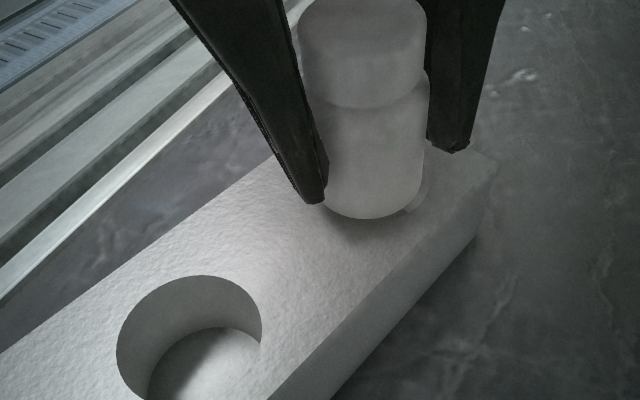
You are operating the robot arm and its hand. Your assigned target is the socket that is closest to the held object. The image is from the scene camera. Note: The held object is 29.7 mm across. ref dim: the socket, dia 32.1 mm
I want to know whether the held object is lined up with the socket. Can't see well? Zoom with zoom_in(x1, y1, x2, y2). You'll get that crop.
zoom_in(220, 0, 590, 370)
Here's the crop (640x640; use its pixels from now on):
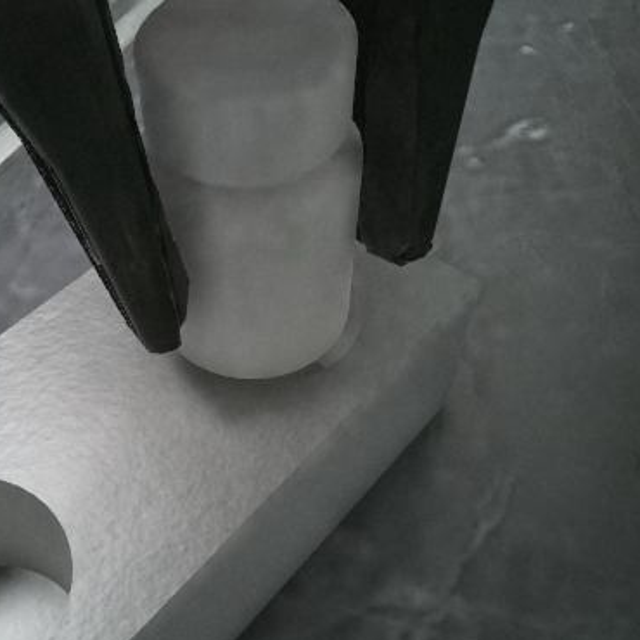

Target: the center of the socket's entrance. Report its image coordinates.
(261, 307)

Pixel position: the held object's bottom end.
(253, 309)

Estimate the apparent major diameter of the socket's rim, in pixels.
198 px

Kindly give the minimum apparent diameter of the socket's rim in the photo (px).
140 px

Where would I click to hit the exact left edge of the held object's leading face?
(163, 307)

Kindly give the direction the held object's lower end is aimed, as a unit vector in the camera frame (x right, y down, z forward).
[0.09, 0.60, 0.80]

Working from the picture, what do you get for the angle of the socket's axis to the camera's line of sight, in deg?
44.9°

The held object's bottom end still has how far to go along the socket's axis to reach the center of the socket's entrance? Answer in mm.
2.0 mm

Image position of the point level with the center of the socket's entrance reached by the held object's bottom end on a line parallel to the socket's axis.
(252, 318)

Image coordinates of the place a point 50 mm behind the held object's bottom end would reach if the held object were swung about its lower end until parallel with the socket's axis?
(267, 15)

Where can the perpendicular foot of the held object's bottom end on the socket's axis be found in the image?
(262, 298)

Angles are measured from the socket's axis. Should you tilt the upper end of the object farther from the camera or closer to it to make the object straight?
farther

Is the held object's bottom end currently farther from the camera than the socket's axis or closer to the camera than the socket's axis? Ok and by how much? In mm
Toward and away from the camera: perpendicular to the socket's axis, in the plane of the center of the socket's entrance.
closer, 2.6 mm

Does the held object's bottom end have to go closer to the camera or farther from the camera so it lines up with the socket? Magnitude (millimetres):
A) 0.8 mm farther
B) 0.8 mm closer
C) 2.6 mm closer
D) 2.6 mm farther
D
